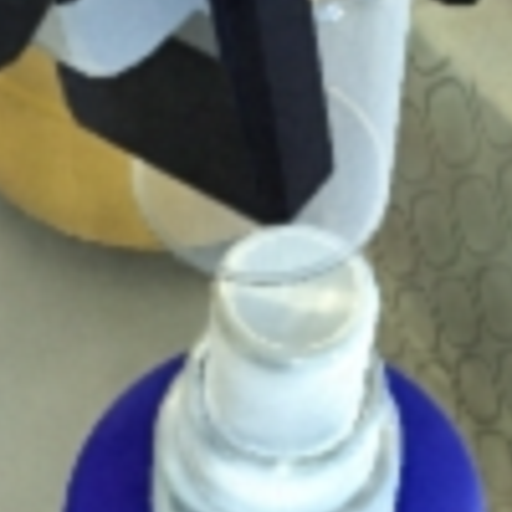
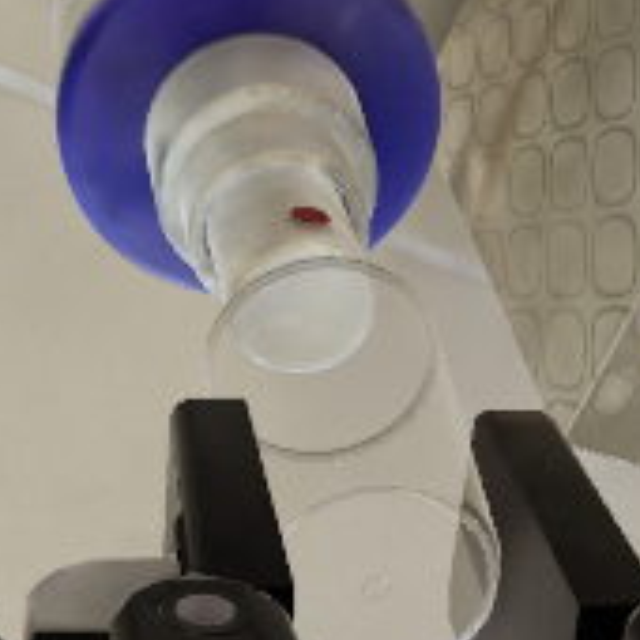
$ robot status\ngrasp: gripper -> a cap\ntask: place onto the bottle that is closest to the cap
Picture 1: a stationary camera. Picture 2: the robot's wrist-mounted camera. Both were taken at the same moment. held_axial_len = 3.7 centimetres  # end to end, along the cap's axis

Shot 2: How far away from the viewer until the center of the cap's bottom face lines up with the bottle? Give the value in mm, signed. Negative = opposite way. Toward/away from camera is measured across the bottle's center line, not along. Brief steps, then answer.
Shot 2: leading end at (320, 360), bottle at (303, 310)
Shot 1: leading end at (260, 172), bottle at (294, 290)
Let g be the gap along the axis, d the offset away from shot 2's camera, and s the offset to the right in shot 2
s ≈ 0.4 mm
In shot 2 it looks 5.2 mm out along the axis: 0.47 g + 0.88 d = 5.2
In shot 1 it looks 10.2 mm out along the axis: 0.51 g - 0.2 d + 0.84 s = 10.2
Solving: g = 17.9 mm, d = -3.7 mm
=> 3.7
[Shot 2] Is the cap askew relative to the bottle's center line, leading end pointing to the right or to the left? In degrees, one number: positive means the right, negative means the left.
1
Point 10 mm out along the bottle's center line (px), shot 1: (297, 234)
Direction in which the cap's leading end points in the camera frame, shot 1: [0.15, 0.50, 0.85]
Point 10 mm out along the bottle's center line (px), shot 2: (315, 355)
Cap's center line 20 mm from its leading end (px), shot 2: (348, 474)
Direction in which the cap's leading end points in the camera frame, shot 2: [-0.02, -0.53, 0.85]
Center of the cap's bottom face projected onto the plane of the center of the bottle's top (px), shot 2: (298, 279)
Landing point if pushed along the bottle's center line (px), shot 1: (257, 277)
